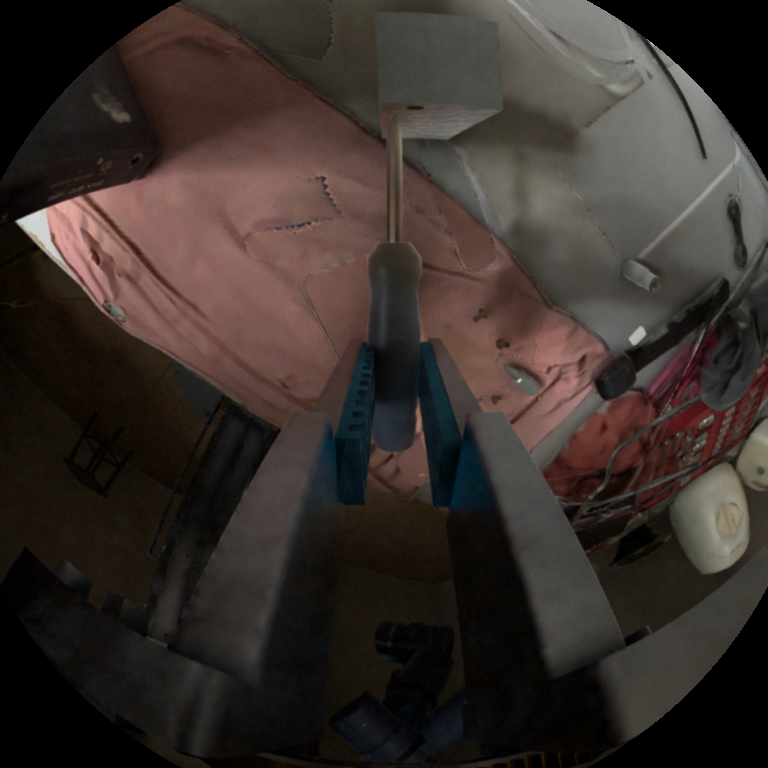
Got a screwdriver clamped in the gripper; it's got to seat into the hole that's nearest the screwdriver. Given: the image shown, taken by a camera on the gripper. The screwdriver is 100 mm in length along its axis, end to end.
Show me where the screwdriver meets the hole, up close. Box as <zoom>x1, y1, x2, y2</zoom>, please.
<zoom>310, 90, 450, 230</zoom>
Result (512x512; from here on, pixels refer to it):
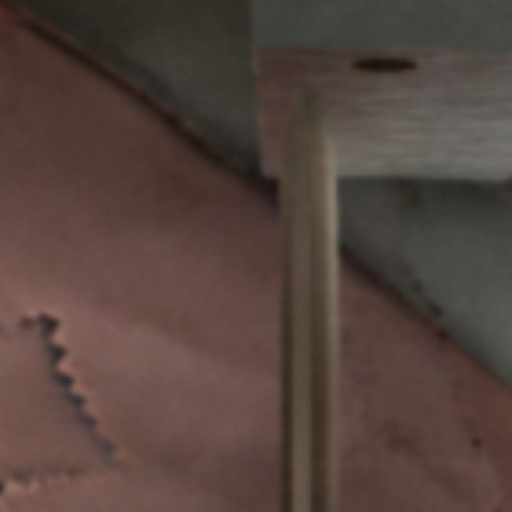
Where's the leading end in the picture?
[305, 88]
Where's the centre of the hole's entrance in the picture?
[384, 65]
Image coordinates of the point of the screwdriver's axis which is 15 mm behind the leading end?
[308, 271]
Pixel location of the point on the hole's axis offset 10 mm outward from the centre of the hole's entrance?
[388, 190]
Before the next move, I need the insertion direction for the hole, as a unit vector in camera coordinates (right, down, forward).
[-0.04, -0.78, -0.63]
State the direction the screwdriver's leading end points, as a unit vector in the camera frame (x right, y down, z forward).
[-0.01, -0.88, -0.47]
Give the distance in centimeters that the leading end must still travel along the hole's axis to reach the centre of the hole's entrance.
0.18 cm
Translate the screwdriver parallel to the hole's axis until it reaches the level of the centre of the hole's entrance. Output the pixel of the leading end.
[304, 65]
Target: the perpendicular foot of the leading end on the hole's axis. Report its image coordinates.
[385, 87]
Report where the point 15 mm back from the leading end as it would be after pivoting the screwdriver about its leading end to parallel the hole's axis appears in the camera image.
[312, 277]
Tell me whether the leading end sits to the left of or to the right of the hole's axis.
Left
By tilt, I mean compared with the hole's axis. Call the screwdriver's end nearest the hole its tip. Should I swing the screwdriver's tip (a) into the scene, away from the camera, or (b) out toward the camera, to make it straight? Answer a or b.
b
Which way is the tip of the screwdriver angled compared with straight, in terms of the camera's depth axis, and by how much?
Away from the camera, 11°
